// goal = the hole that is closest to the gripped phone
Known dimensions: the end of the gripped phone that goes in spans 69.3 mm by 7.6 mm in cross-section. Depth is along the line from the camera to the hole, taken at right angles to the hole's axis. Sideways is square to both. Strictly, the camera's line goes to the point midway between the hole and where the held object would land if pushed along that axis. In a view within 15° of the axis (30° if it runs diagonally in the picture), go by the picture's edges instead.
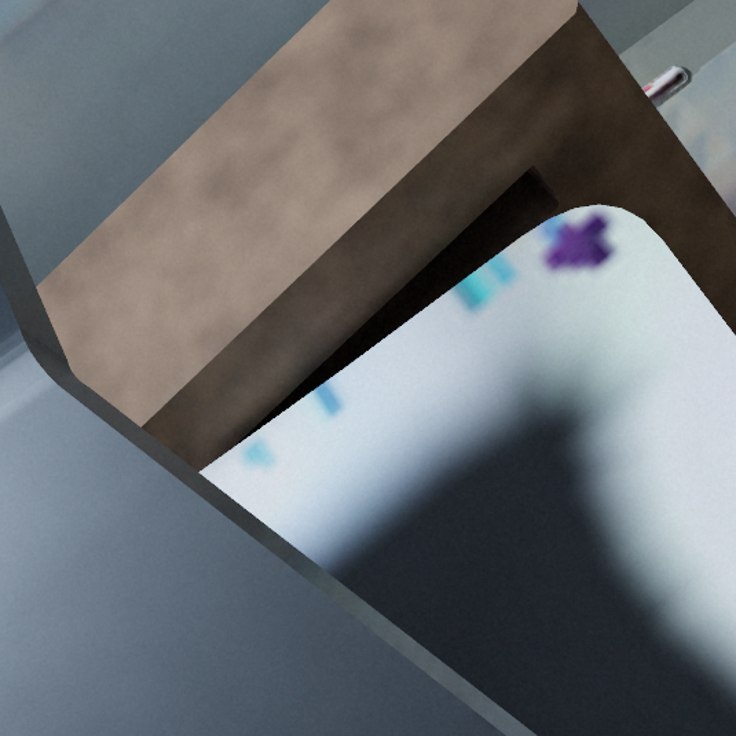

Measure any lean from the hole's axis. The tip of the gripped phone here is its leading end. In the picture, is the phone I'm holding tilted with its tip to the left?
No
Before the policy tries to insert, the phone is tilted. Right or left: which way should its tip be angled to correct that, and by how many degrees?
Left, 9 degrees
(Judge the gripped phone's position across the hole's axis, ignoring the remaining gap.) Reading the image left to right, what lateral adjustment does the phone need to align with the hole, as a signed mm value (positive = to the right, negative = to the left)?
-5.8 mm
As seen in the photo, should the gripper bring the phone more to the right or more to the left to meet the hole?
It should bring it more to the left.
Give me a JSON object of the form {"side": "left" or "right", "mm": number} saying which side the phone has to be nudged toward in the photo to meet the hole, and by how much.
{"side": "left", "mm": 5.8}
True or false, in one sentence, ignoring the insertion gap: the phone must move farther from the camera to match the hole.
True, it must move farther from the camera.
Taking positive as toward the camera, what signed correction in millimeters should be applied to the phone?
-3.0 mm
